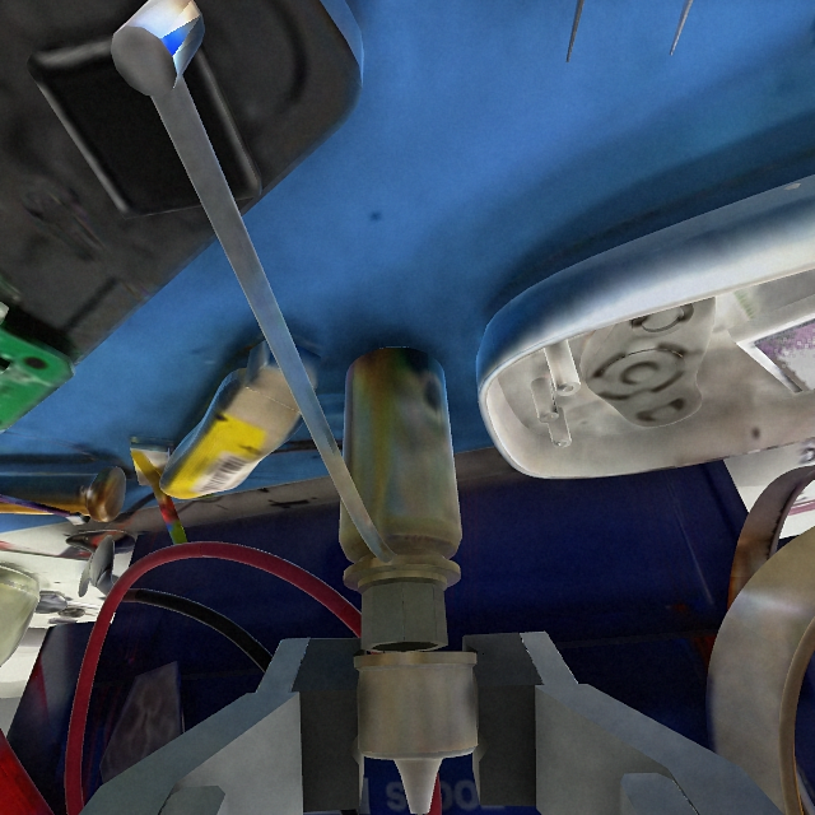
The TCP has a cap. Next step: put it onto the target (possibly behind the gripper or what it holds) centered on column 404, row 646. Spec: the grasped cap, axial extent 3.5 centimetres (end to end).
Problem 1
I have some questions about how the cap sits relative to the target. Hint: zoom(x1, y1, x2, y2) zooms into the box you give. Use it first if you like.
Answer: zoom(300, 555, 560, 815)
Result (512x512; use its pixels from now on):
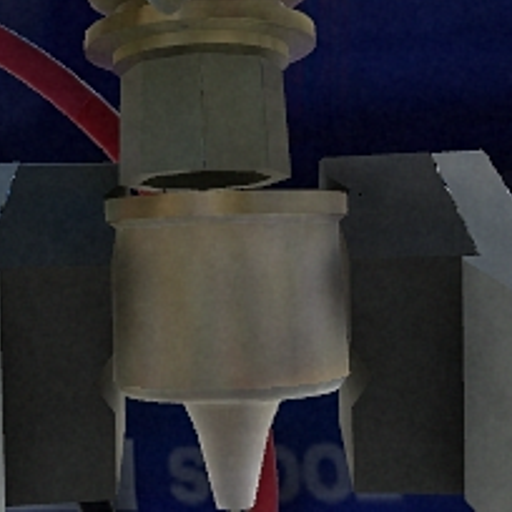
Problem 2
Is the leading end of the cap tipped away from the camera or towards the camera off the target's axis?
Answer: Towards
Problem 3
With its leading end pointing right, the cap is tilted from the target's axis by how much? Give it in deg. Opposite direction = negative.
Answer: 1
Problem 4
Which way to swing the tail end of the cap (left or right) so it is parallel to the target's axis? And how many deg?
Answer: Right, 1 deg
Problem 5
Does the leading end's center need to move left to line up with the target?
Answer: Yes
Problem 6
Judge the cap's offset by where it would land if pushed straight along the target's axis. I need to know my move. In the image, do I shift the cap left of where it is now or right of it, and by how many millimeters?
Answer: Left of it, 1.6 mm
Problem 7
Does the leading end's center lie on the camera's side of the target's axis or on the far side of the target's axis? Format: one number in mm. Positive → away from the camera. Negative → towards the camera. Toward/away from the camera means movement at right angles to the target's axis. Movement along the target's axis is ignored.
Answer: 1.9
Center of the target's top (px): (205, 180)
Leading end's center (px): (225, 198)
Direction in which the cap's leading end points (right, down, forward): [-0.03, -0.86, 0.52]
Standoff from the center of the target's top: 1.1 mm
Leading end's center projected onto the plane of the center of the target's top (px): (224, 183)
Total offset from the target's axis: 2.5 mm
